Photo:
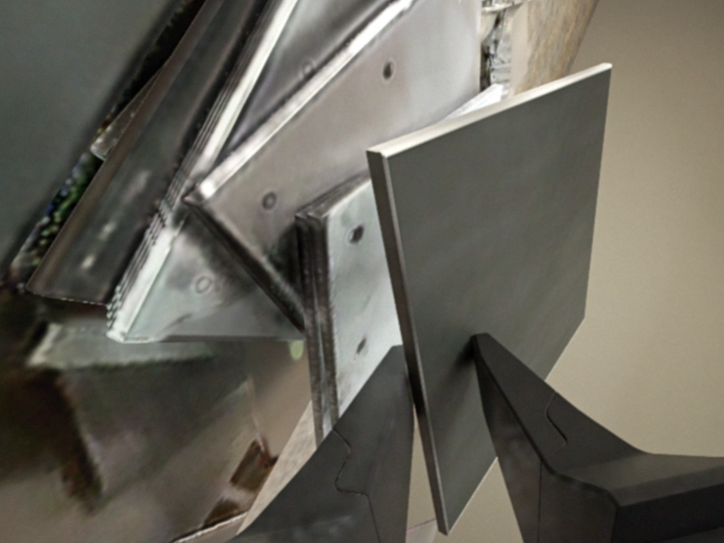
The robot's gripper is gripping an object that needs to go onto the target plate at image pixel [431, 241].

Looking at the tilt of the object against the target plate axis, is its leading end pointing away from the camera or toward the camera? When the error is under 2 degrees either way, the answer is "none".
away

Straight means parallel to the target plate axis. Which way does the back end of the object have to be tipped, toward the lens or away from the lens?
Away from the lens

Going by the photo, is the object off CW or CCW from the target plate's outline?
It's off 3° CW.

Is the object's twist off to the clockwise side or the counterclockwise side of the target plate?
clockwise

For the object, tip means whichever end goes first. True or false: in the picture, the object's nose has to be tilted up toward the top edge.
True

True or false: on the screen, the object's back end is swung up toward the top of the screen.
True

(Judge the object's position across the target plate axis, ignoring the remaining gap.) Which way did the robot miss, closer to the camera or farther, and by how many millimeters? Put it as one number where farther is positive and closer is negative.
-15.8 mm

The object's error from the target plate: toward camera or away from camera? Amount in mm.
Toward camera, 15.8 mm.

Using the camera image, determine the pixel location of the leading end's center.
(526, 277)

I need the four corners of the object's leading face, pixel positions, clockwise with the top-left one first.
(363, 148), (602, 63), (577, 317), (437, 531)

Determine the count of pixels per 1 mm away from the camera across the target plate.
0.8

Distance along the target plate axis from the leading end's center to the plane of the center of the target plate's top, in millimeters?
42.6 mm

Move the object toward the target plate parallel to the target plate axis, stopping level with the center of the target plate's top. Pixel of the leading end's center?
(418, 237)
